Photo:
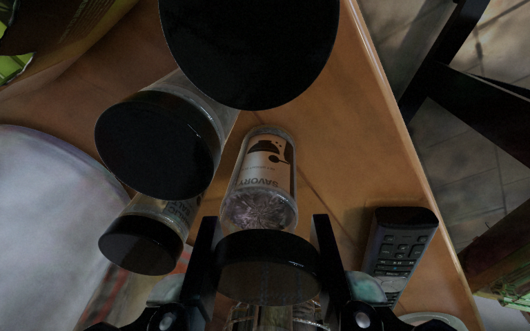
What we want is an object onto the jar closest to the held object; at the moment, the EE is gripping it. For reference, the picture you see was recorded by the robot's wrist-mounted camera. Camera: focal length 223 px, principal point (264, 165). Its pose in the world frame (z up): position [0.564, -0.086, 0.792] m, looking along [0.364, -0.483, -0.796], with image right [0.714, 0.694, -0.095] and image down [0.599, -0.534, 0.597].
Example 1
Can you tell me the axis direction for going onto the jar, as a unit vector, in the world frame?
[0.00, 0.00, -1.00]

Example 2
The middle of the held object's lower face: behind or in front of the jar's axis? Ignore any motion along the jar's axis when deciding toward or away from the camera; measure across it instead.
In front

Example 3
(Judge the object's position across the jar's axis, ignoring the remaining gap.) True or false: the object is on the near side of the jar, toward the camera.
True

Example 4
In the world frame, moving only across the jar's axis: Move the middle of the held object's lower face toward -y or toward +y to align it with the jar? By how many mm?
-y, 9.7 mm

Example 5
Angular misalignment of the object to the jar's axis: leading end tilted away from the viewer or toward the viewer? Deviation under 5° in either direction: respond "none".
none

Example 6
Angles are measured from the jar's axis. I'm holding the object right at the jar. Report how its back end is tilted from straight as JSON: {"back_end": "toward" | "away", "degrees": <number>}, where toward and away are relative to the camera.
{"back_end": "away", "degrees": 3.6}

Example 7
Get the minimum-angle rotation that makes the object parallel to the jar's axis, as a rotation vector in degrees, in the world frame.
[-2, -4, 0]

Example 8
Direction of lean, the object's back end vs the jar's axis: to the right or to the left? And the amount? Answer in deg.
Right, 1.9°

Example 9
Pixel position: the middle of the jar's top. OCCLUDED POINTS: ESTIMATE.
(258, 219)

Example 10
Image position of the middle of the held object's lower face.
(266, 258)

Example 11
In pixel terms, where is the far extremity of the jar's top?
(255, 243)

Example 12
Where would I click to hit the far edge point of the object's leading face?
(262, 279)

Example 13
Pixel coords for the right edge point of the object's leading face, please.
(317, 263)

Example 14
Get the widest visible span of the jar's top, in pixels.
79 px

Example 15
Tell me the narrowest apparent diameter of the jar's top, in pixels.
51 px

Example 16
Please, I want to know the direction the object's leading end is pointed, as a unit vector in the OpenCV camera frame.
[0.07, -0.65, 0.76]

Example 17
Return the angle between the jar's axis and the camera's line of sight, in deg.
51.0°

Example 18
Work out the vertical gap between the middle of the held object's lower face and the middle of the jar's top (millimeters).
26.0 mm

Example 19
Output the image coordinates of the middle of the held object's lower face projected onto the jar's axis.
(251, 264)

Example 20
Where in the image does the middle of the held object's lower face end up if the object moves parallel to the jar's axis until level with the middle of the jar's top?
(270, 212)
